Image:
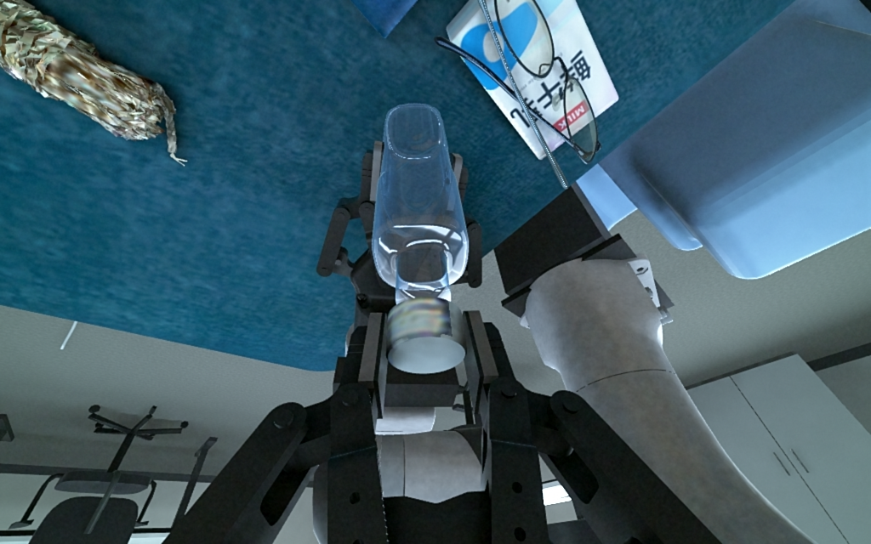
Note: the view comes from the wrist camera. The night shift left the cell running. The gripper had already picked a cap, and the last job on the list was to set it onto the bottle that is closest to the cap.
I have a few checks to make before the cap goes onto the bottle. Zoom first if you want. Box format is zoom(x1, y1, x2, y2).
zoom(380, 250, 500, 370)
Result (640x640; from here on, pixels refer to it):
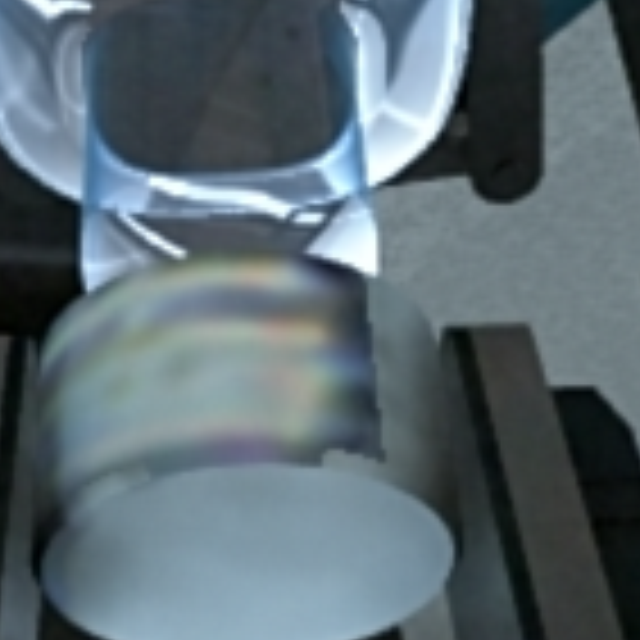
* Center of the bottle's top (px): (230, 271)
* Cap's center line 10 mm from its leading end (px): (245, 477)
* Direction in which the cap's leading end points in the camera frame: [-0.07, -0.75, 0.65]
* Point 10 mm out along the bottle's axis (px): (235, 369)
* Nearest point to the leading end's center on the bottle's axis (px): (234, 352)
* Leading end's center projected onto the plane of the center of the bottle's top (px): (235, 291)
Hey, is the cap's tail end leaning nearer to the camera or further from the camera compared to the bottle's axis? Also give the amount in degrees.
1° further
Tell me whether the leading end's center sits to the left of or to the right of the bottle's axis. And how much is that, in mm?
0 mm
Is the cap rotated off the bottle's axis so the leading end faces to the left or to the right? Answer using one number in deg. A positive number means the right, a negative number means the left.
0
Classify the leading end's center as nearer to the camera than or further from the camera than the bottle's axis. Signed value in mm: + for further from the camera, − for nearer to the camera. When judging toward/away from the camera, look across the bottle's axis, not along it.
3
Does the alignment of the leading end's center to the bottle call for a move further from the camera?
No
